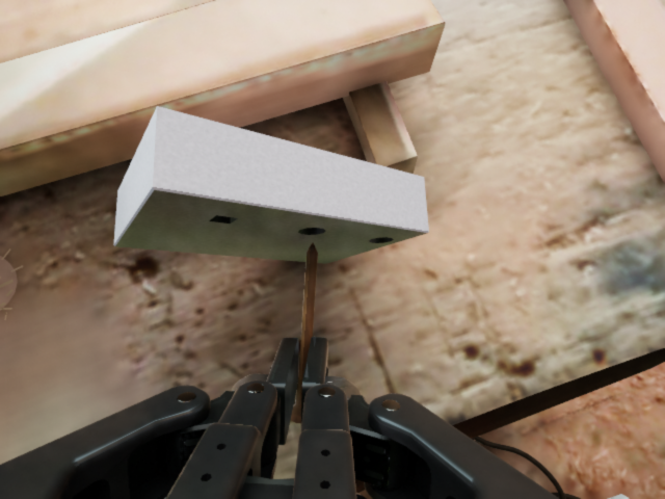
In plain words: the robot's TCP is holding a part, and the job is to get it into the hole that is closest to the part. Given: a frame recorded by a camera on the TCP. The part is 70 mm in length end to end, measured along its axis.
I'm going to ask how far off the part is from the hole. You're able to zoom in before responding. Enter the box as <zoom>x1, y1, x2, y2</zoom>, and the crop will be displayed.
<zoom>230, 200, 350, 320</zoom>
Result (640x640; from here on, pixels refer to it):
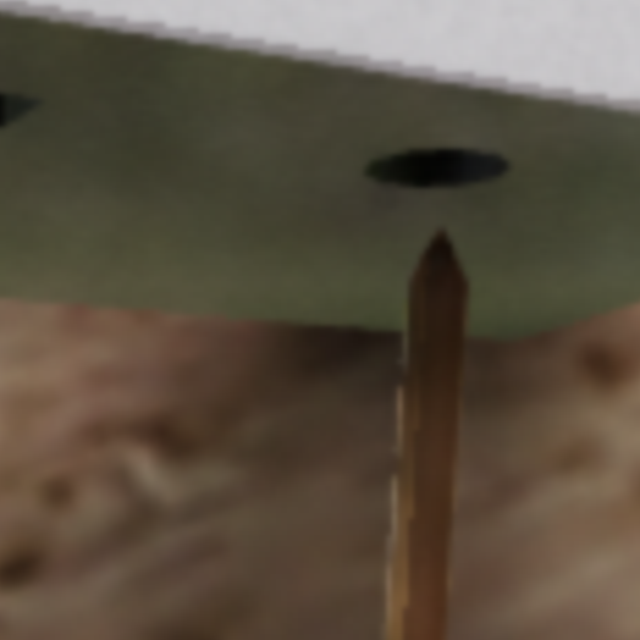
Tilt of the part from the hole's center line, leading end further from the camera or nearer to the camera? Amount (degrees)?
16° nearer
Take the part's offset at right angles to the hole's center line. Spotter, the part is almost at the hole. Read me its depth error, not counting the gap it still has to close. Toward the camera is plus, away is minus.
-5.8 mm
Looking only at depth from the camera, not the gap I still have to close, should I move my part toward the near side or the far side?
Toward the near side.
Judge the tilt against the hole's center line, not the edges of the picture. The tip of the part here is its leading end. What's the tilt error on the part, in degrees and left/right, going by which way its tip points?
5° right
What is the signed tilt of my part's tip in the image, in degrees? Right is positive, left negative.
5°
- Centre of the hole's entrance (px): [437, 168]
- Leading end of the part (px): [441, 224]
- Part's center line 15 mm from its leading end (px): [428, 427]
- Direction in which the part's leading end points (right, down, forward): [0.07, -1.00, -0.06]
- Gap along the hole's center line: 2.7 mm
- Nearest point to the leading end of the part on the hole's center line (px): [438, 205]
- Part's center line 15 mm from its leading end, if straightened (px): [447, 427]
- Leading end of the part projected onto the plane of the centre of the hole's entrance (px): [440, 188]
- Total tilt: 17°
